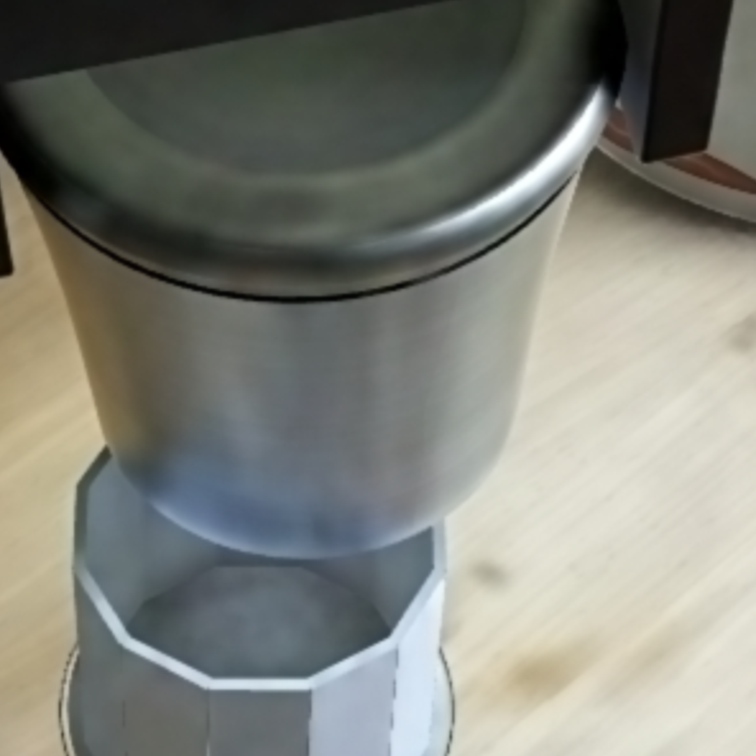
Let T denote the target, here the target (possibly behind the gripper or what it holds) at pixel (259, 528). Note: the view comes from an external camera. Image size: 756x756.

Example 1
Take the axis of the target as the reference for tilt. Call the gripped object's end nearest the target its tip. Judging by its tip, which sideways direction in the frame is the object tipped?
Right
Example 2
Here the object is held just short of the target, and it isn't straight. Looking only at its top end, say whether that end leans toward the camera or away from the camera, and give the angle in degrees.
Away from the camera, 2°
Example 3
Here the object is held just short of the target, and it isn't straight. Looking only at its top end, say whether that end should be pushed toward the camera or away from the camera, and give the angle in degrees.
Toward the camera, 2°
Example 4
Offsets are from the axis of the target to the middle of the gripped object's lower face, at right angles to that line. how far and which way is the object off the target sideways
5.1 mm right
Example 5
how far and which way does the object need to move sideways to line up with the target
5.1 mm left
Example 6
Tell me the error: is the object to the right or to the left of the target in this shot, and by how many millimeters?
To the right, 5.1 millimeters
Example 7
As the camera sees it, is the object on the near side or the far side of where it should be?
the far side
